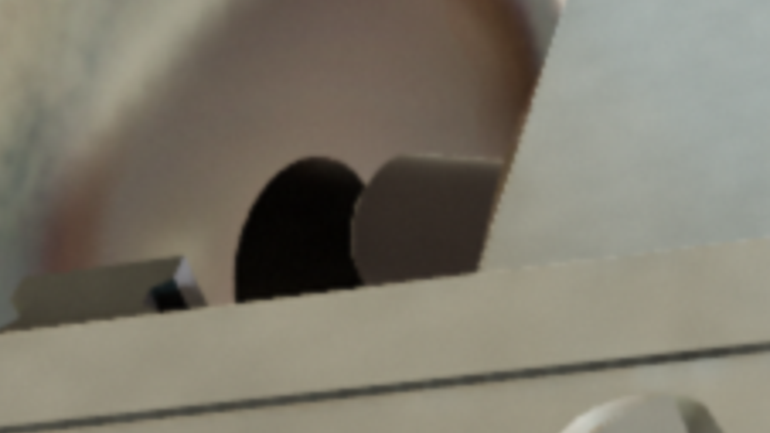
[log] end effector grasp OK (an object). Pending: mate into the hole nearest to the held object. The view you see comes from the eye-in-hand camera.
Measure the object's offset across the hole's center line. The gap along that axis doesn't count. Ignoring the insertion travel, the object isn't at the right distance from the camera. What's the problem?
It's too far from the camera.

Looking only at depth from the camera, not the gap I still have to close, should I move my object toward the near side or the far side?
Toward the near side.

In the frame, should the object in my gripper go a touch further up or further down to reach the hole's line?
down

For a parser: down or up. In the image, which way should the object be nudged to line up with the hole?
down

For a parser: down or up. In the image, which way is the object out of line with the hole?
up
